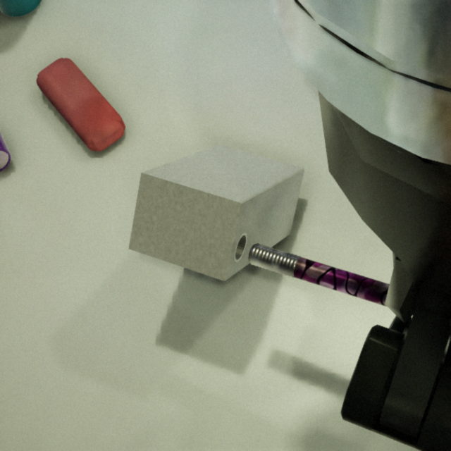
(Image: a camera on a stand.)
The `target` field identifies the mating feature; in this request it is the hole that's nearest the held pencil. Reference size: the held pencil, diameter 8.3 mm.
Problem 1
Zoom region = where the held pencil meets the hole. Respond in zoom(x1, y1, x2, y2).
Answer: zoom(190, 170, 330, 310)
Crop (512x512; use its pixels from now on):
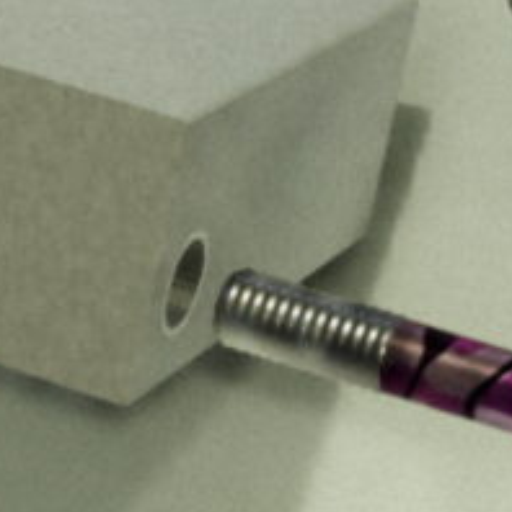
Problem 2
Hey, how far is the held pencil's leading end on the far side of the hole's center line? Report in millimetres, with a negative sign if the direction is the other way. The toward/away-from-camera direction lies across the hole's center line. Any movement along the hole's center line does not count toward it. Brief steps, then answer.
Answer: Leading end at (228,304), hole at (185,283)
Gap along the axis ≈ 6.6 mm
Pushed straight in, it lands at (169,285)
Its miss has a component of 14.2 px to the near side
Scale that way ≈ 2.83 px/mm
Offset = 14.2 / 2.83 = 5.0 mm
Final answer: -5.0
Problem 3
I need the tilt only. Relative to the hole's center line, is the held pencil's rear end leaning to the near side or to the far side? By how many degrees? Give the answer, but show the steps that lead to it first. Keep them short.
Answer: If it were straight, the held pencil would be seen about 74° from end-on
It's seen about 69° from end-on
Its rear end leans 74 - 69 = 5° to the near side, so its leading end points to the far side
Final answer: 5° to the near side
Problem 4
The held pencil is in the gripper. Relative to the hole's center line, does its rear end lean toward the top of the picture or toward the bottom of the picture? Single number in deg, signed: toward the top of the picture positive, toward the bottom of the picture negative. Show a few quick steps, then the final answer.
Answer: Leading end at (228,304)
20 mm back along its center line: (408,360)
If it were straight, that would be at (411,363)
The difference has a component of 1.6 px toward the top of the picture
At about 9.99 px/mm, that's 1.6 / 9.99 = 0.2 mm
Its rear end leans asin(0.2 / 20) = 1° that way, so its leading end points toward the bottom of the picture
Final answer: 1
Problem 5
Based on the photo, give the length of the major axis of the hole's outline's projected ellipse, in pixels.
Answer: 94
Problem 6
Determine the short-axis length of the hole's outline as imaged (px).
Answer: 27
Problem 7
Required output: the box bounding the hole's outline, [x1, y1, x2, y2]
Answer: [165, 238, 204, 328]
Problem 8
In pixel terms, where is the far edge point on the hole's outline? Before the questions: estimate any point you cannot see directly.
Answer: (198,287)
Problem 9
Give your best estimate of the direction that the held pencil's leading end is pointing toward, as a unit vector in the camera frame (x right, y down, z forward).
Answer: [-0.88, -0.27, 0.39]
